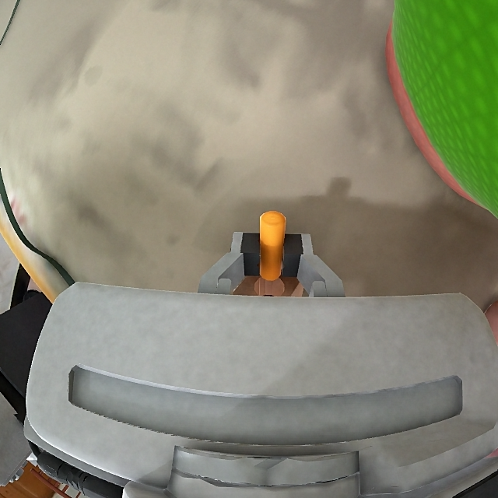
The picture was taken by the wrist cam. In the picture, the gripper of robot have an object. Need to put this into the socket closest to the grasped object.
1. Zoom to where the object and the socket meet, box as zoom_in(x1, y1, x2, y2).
zoom_in(210, 210, 320, 320)
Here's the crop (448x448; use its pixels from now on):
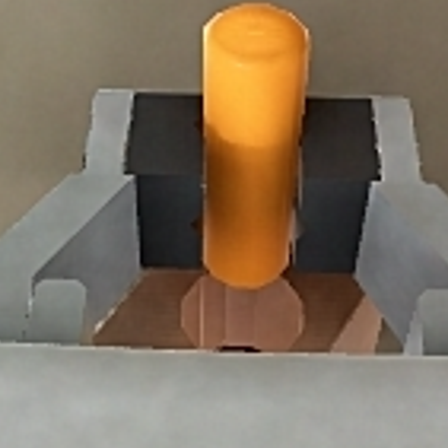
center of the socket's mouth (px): (242, 313)
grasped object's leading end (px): (245, 258)
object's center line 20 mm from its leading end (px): (250, 165)
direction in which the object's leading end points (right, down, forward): [0.03, 0.69, 0.72]
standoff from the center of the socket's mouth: 2 mm
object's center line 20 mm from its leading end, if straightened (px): (251, 164)
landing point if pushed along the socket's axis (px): (244, 267)

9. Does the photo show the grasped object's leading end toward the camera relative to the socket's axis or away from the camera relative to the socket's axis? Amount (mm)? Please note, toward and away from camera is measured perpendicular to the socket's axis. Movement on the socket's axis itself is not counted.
9 mm away

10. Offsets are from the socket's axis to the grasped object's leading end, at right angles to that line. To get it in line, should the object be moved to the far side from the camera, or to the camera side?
To the camera side, 9 mm.
